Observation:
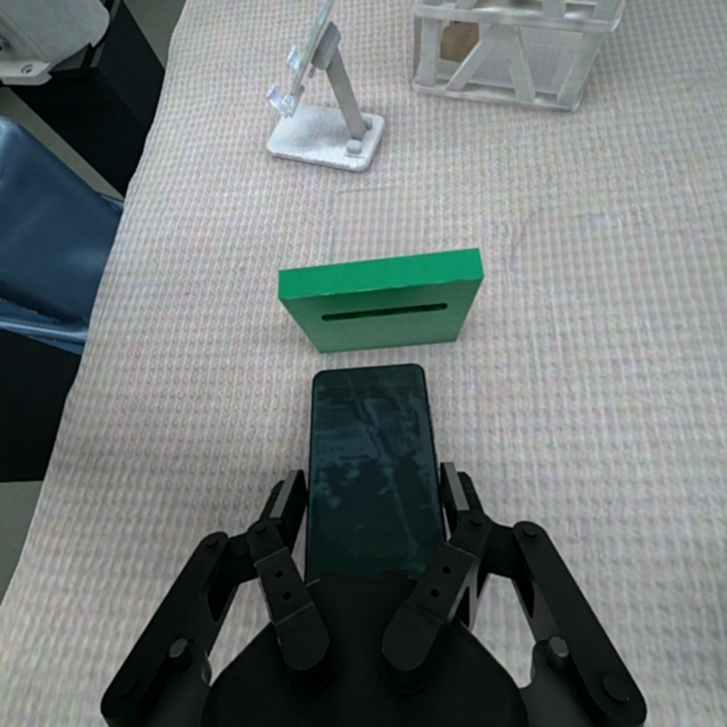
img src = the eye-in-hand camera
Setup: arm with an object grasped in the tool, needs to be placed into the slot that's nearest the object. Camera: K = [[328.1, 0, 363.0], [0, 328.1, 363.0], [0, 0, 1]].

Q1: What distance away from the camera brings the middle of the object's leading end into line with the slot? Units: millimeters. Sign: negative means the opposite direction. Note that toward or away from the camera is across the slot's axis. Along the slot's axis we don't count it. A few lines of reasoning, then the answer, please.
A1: Leading end at (367, 367), slot at (383, 312)
Gap along the axis ≈ 24.7 mm
Pushed straight in, it lands at (365, 333)
Its miss has a component of 19.6 px away from the camera
Scale that way ≈ 0.64 px/mm
Offset = 19.6 / 0.64 = 30.6 mm
Answer: -30.6
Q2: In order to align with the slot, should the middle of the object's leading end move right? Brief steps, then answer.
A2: Leading end at (367, 367), slot at (383, 312)
Gap along the axis ≈ 24.7 mm
Pushed straight in, it lands at (365, 333)
Its miss has a component of 18.9 px left
Scale that way ≈ 1.54 px/mm
Offset = 18.9 / 1.54 = 12.3 mm
Answer: yes
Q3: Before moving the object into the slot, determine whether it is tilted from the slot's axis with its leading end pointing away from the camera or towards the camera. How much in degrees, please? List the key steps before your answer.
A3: If it were straight, the object would be seen about 73° from end-on
It's seen about 63° from end-on
Its tail end leans 73 - 63 = 10° towards the camera, so its leading end points away from the camera
Answer: away, 10°
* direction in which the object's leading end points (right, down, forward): [-0.03, -0.89, 0.46]
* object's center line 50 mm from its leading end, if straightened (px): (372, 444)
